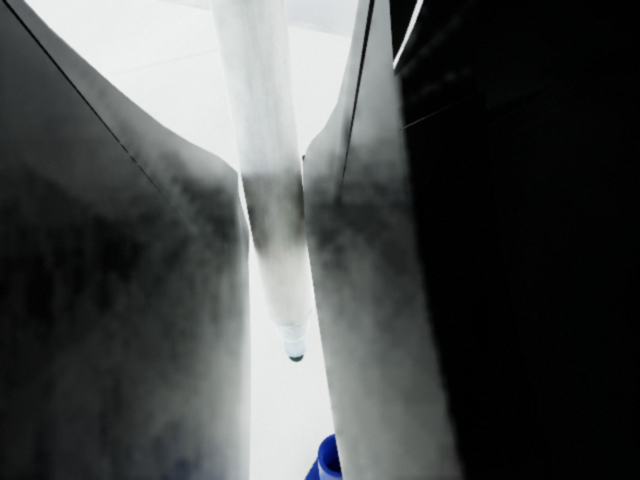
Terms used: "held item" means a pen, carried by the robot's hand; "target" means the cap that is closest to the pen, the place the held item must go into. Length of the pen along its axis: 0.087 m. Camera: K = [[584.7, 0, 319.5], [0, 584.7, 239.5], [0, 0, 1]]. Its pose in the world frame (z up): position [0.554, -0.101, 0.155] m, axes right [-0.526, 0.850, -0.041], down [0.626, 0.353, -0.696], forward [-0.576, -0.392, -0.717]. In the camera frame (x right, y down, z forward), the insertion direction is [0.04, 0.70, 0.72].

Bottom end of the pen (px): [297, 358]
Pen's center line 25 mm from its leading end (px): [285, 273]
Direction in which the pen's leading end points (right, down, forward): [0.06, 0.75, 0.66]
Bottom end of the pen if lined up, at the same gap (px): [339, 436]
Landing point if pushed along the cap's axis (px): [299, 377]
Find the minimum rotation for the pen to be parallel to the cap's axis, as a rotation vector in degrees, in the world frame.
[-3, 3, 0]
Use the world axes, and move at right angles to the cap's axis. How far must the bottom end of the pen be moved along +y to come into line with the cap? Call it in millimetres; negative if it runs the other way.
16
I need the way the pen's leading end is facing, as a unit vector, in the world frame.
[0.06, 0.06, -1.00]
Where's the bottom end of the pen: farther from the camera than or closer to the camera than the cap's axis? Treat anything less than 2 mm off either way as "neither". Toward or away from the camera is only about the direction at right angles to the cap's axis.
Farther
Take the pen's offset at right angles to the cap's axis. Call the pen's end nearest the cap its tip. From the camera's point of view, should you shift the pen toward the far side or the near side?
The near side
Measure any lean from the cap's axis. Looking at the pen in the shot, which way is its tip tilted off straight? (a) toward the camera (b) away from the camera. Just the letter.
a
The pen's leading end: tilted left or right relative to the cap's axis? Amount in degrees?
1° right
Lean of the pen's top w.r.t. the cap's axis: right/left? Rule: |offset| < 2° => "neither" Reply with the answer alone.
neither
